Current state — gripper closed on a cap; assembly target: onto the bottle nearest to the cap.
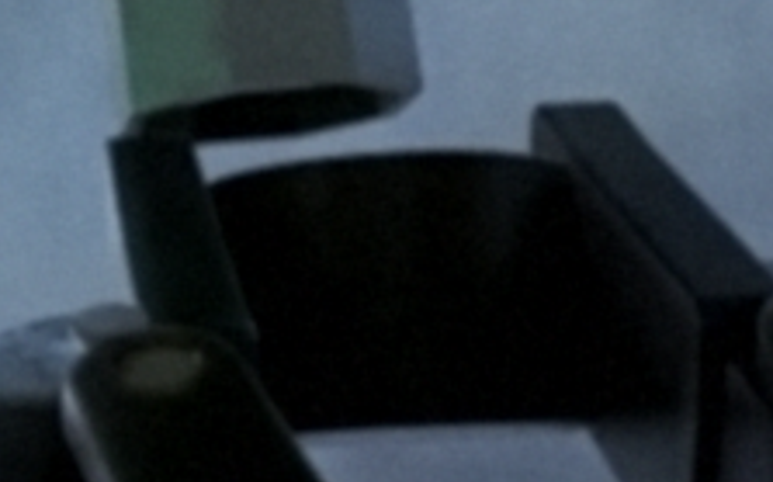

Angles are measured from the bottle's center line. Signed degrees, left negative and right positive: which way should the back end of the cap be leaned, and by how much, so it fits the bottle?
+3.5°

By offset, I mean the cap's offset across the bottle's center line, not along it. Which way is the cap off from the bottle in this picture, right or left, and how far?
Right, 8.0 mm
